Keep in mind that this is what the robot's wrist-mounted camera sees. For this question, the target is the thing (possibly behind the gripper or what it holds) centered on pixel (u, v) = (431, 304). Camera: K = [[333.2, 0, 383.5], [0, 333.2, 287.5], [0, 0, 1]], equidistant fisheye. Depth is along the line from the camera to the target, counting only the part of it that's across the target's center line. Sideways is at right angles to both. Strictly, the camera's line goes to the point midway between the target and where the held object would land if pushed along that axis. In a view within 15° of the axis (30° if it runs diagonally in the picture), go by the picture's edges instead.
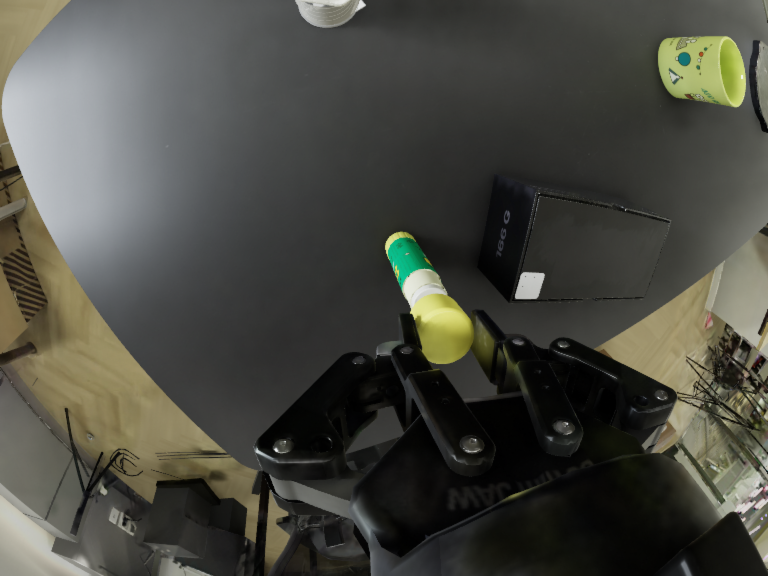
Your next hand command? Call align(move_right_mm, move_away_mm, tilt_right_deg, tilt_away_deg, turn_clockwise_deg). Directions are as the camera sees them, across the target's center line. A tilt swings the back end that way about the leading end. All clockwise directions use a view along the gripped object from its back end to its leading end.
align(1.8, 10.9, -1, 16, 0)
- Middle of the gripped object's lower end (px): (435, 319)
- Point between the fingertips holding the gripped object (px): (441, 328)
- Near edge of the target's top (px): (423, 290)
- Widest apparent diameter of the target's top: 37 px
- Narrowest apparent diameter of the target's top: 30 px
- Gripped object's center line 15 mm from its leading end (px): (440, 328)
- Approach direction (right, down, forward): [-0.14, -0.46, 0.87]
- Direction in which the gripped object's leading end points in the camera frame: [-0.03, -0.23, 0.97]
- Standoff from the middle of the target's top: 31 mm
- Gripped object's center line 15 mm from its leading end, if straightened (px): (442, 334)
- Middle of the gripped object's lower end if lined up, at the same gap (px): (444, 330)
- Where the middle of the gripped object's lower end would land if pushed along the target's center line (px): (422, 293)
